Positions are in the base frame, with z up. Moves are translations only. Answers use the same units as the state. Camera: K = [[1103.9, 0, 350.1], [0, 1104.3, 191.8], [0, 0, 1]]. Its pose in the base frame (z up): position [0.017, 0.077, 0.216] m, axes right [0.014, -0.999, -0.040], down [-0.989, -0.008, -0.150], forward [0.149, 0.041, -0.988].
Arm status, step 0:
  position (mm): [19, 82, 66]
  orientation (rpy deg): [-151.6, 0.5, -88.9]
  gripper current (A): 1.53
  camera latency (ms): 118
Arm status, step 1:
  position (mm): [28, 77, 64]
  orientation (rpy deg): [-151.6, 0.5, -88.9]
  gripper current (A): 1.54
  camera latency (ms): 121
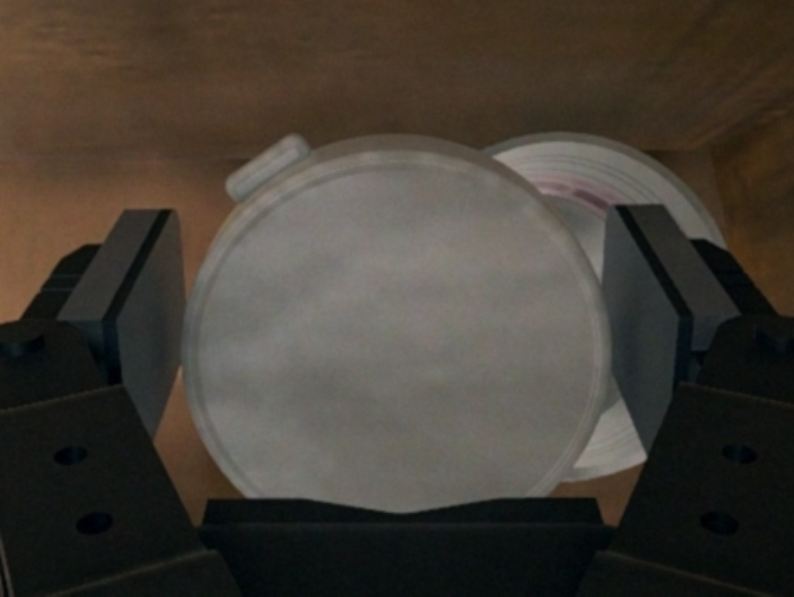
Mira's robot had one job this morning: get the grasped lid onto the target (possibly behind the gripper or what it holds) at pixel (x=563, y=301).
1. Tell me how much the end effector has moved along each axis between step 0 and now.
[9, -5, -2]
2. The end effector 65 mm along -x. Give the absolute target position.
[-37, 77, 64]
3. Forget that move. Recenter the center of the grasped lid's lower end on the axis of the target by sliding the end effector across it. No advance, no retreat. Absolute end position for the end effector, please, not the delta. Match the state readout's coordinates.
[33, 52, 64]
